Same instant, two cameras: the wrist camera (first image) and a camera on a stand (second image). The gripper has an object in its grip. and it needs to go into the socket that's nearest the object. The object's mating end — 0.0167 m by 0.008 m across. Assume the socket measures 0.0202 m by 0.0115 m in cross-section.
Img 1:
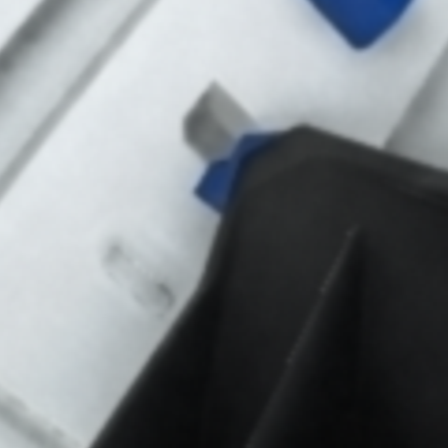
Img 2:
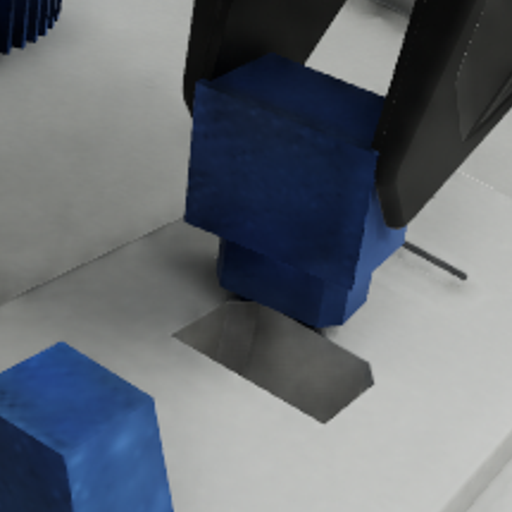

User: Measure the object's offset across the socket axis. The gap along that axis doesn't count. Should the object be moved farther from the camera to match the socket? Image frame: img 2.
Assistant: No
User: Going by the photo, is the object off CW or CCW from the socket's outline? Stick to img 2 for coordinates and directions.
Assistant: It's off 5° CCW.
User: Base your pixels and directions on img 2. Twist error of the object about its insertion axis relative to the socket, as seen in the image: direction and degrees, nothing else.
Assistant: counterclockwise 5°
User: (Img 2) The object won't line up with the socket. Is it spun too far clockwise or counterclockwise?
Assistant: It's spun 5° too far counterclockwise.
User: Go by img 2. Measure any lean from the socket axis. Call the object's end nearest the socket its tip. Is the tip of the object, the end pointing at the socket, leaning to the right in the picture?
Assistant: Yes
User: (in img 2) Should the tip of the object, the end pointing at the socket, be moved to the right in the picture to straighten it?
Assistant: No
